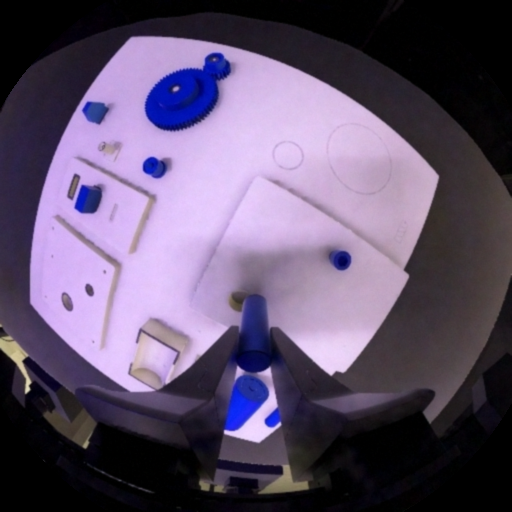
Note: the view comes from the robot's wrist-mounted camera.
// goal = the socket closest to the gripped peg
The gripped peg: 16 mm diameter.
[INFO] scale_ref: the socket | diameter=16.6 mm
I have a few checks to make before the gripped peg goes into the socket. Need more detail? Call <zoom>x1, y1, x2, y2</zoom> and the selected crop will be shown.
<zoom>190, 270, 310, 390</zoom>
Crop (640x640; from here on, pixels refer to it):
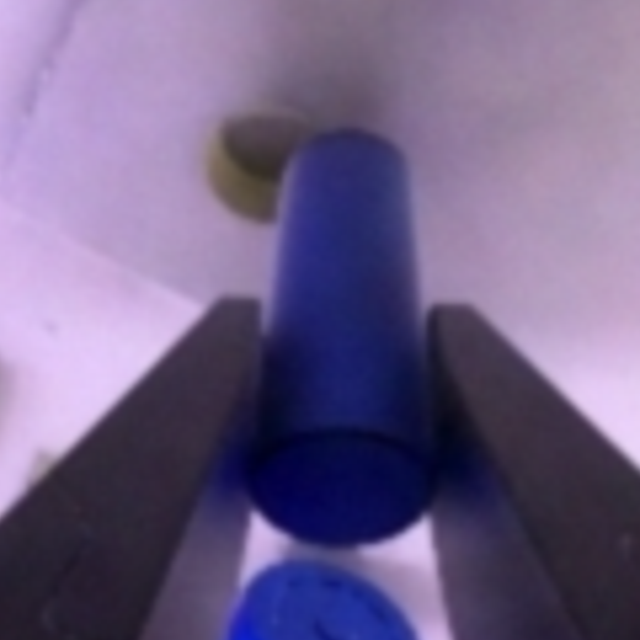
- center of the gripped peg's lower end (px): [348, 183]
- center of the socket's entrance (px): [268, 165]
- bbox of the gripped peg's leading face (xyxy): [283, 127, 414, 236]
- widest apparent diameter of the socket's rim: 128 px
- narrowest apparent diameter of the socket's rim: 116 px
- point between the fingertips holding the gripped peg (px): [328, 344]
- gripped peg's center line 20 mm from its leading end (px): [346, 284]
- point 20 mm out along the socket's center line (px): [257, 230]
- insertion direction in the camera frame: [-0.01, -0.17, 0.99]
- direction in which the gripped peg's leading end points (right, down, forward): [0.01, -0.33, 0.94]
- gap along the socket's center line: 10 mm
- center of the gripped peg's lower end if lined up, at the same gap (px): [262, 197]
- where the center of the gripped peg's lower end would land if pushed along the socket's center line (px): [348, 152]
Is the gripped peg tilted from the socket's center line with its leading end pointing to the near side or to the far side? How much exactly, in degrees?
10° to the near side
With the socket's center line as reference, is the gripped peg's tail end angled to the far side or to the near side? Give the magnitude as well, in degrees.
10° to the far side
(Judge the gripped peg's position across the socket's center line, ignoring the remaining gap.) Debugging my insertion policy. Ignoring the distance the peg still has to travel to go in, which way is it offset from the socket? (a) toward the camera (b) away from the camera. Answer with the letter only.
a
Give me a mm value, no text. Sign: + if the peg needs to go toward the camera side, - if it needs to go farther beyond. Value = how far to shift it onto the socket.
-3
